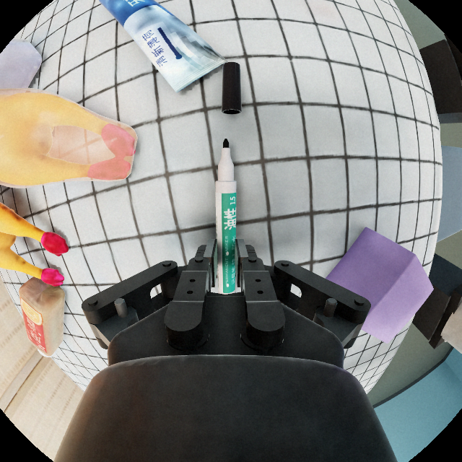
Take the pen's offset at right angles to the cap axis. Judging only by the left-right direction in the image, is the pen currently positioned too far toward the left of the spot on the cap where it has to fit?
Yes
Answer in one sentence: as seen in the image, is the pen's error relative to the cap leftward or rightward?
Its error is leftward.
